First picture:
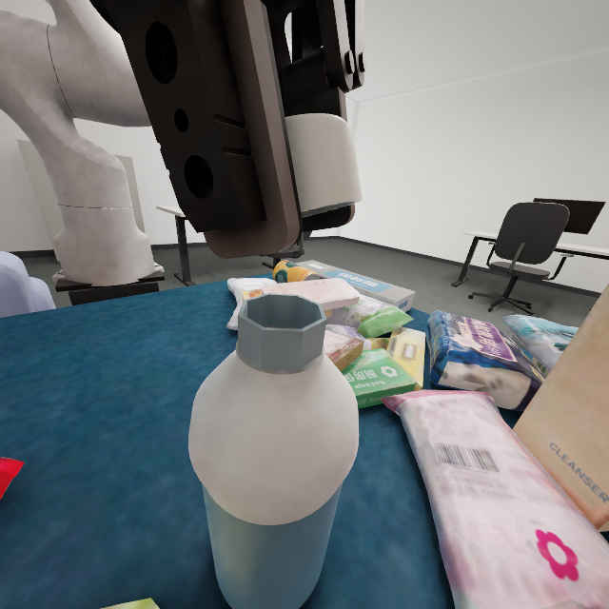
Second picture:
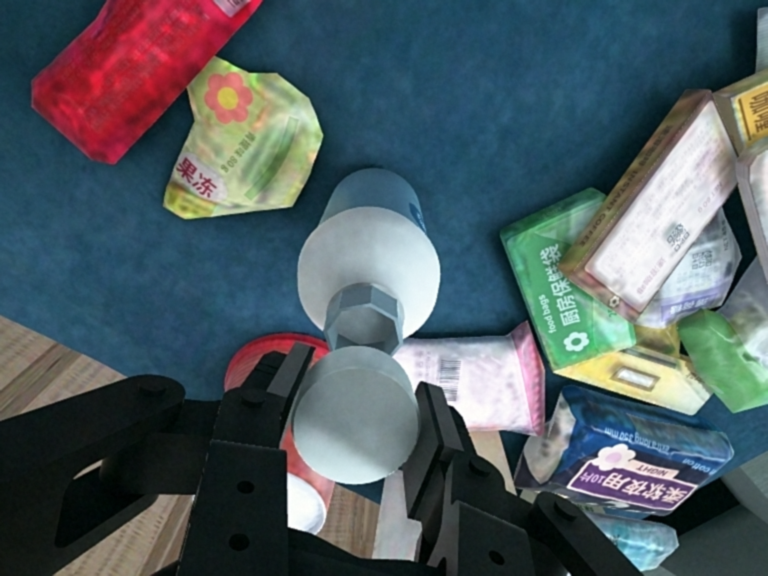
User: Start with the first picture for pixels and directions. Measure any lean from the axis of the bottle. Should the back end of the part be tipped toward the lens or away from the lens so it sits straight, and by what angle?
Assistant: Toward the lens, 7°
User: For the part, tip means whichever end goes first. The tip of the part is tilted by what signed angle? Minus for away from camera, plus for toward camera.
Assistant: +7°
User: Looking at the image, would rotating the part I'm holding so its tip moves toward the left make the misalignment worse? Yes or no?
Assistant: No
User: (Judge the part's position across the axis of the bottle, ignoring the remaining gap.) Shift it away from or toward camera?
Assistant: Away
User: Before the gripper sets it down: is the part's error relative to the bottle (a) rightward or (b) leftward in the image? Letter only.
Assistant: a
